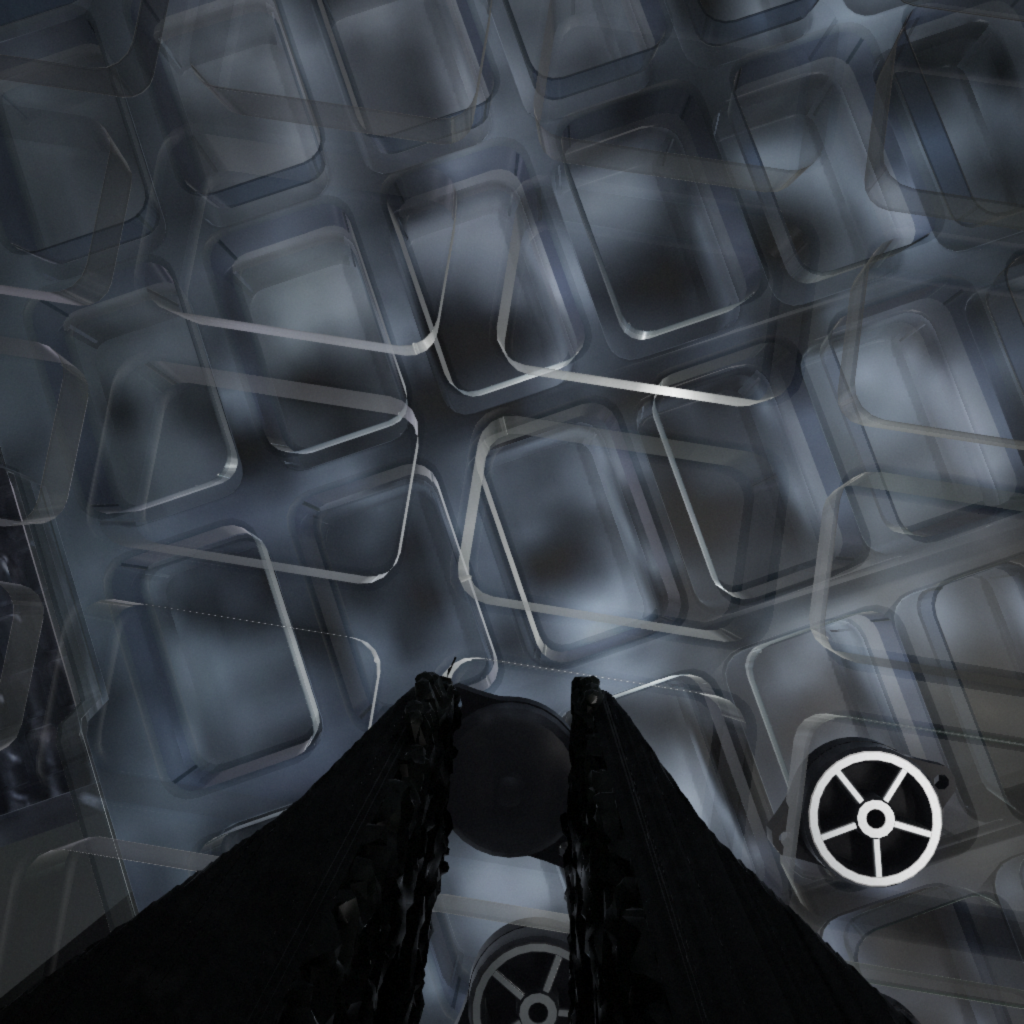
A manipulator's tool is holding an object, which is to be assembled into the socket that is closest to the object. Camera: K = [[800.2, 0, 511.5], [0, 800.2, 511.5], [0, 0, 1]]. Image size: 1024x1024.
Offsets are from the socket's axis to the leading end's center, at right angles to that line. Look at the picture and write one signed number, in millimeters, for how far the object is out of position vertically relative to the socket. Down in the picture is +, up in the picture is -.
-1 mm

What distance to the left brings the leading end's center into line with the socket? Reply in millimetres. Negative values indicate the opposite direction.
-9

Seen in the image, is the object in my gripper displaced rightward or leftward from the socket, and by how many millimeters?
Leftward, 9 mm

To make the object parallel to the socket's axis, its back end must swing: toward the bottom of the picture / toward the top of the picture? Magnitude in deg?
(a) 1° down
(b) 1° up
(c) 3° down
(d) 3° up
d

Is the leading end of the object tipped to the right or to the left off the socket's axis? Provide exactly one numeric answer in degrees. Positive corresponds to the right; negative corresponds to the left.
1
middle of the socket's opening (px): (583,776)
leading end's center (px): (510,770)
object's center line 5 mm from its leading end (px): (509,782)
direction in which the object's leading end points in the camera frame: [0.02, 0.03, 1.00]

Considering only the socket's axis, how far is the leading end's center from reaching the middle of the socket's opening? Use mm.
Hard to tell when looking along the axis: probably 0 to 4 mm. A look from the side would settle it.
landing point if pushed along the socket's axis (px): (510,767)
